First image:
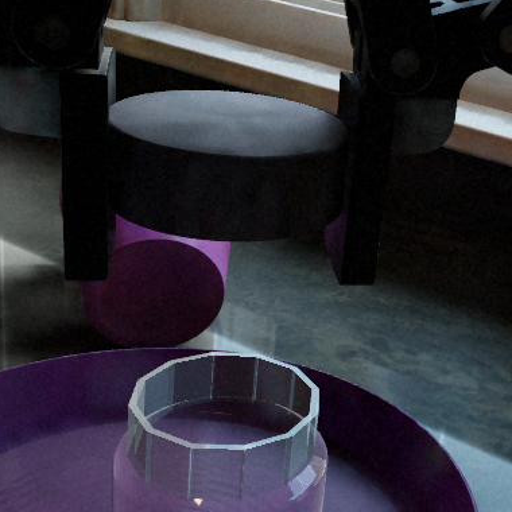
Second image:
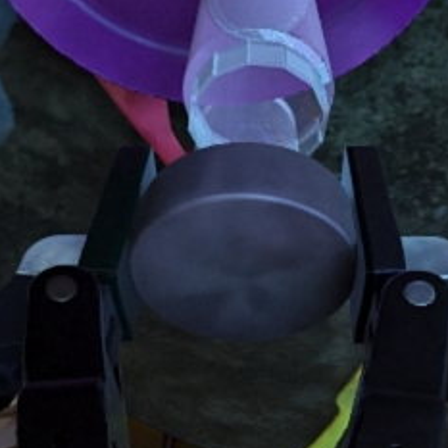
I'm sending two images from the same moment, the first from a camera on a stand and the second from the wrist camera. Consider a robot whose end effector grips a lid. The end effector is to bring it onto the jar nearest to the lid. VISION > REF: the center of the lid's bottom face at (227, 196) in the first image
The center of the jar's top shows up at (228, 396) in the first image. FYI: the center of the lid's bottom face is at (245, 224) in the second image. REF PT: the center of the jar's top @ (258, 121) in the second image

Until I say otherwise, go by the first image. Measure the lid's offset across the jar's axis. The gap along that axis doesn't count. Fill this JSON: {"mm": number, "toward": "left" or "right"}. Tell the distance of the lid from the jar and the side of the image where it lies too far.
{"mm": 2.4, "toward": "left"}
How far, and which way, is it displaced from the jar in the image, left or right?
2.4 mm left
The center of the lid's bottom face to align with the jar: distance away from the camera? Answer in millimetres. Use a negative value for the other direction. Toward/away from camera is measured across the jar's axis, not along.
-2.5
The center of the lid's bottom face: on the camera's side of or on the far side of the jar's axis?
Far side
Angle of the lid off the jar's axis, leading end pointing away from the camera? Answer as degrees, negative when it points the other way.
1
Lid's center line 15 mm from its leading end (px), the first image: (231, 119)
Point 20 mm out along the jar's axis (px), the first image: (234, 306)
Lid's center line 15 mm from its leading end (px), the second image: (242, 279)
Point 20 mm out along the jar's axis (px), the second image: (257, 169)
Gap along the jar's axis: 41.5 mm
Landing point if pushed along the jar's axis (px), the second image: (249, 113)
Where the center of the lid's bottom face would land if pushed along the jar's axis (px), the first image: (216, 389)
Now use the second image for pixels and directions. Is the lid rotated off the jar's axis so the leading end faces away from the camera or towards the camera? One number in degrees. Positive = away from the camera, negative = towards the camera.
-1
